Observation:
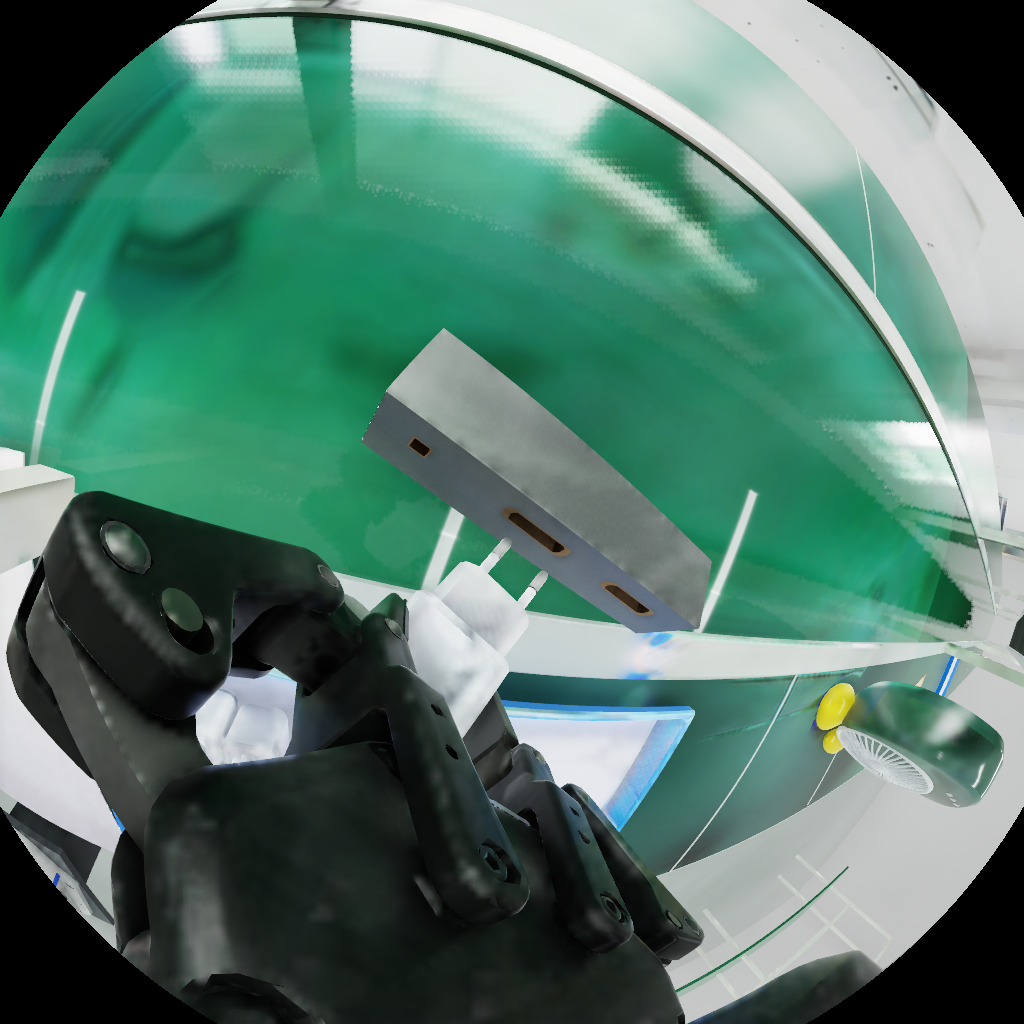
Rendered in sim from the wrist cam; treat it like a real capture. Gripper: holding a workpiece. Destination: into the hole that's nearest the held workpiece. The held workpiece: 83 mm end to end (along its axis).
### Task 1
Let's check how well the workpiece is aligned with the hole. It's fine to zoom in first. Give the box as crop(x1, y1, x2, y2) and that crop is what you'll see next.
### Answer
crop(350, 470, 680, 800)
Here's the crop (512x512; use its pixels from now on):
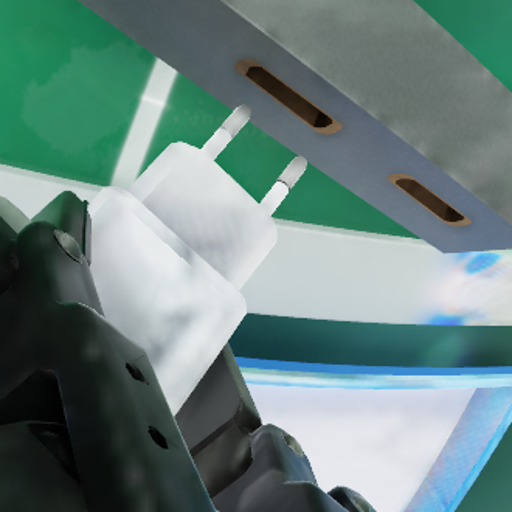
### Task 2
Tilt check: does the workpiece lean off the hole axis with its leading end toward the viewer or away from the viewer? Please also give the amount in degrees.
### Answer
6° away
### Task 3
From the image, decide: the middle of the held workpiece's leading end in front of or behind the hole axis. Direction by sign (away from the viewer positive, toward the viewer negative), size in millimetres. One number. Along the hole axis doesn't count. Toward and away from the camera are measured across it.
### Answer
0
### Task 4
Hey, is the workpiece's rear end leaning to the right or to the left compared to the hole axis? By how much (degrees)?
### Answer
14° left
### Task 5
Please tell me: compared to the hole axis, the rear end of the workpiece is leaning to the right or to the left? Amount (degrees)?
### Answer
14° left
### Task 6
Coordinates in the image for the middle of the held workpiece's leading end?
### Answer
(275, 133)
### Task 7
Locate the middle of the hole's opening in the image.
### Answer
(289, 98)
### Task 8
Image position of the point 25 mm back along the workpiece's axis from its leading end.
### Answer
(213, 208)
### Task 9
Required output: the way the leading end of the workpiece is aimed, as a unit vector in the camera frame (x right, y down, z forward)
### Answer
[0.57, -0.62, 0.53]
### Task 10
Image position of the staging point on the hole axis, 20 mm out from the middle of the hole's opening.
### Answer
(259, 166)
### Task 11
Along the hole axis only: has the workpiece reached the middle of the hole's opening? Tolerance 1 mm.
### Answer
no
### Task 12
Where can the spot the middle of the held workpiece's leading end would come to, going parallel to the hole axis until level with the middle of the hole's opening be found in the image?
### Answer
(290, 99)
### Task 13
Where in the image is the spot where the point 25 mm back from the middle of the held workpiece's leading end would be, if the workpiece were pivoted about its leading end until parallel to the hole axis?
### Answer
(235, 225)
